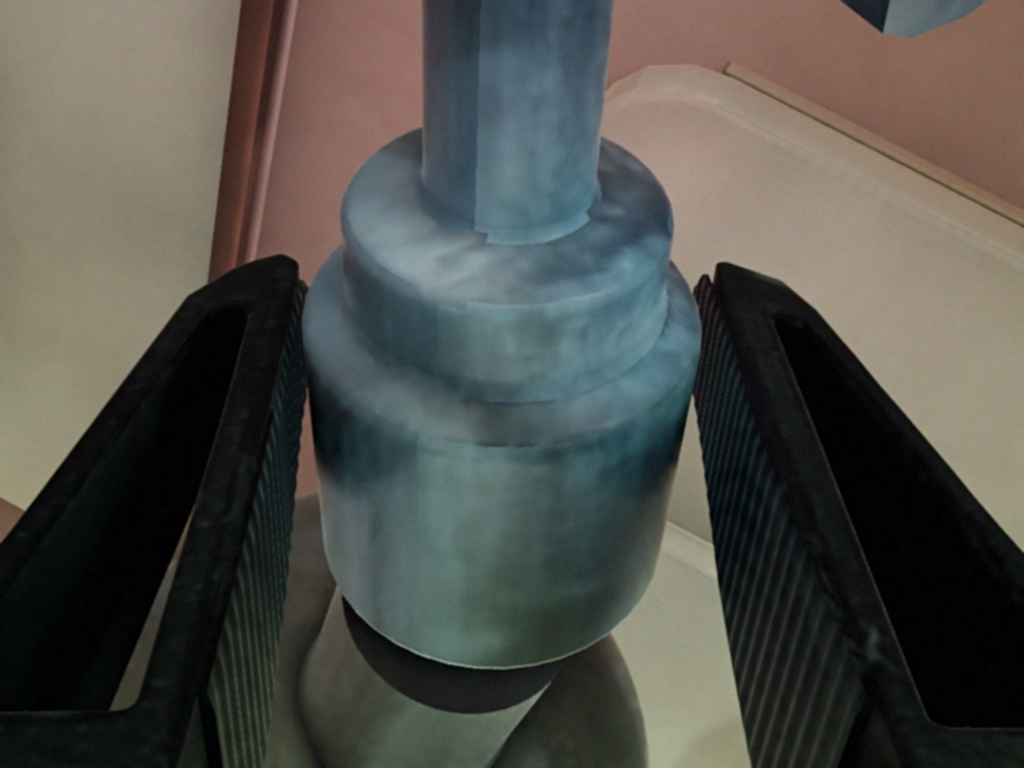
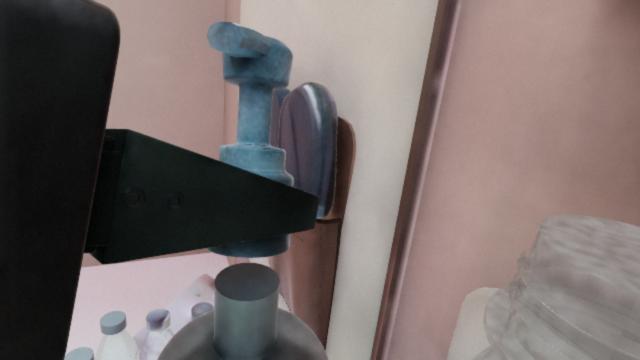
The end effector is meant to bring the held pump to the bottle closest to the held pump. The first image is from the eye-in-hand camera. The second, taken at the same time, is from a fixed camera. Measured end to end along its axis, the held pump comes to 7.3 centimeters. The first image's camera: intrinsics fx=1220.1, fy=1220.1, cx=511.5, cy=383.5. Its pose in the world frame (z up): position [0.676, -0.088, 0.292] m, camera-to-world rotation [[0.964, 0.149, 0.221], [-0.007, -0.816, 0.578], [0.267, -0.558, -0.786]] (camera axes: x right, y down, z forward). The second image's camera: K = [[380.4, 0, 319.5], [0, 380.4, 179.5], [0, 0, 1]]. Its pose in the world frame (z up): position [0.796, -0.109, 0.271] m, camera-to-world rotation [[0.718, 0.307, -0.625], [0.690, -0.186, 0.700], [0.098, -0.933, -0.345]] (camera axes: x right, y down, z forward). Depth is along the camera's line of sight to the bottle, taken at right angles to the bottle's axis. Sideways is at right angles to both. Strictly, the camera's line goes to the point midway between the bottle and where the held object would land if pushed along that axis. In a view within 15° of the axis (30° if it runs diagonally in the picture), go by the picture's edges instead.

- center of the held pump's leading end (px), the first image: (492, 528)
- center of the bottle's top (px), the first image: (462, 595)
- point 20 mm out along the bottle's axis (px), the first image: (517, 496)
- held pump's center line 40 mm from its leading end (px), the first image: (511, 142)
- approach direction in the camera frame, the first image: [-0.27, 0.56, 0.79]
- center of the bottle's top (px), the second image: (247, 280)
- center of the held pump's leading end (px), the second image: (248, 247)
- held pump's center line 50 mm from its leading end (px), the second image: (255, 105)
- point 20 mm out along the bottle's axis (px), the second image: (249, 232)
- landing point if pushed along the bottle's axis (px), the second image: (246, 279)
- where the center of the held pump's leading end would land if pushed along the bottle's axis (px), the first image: (456, 594)
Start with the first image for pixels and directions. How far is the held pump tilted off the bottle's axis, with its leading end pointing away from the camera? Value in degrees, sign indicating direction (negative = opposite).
-4
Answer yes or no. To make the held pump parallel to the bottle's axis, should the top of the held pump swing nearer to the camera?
yes
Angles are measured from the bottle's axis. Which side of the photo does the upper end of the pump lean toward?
The left.
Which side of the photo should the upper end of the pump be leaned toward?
The right.
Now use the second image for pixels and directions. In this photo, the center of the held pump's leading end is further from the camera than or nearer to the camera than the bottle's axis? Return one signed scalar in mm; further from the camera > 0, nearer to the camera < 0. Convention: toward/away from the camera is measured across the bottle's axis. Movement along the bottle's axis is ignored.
1
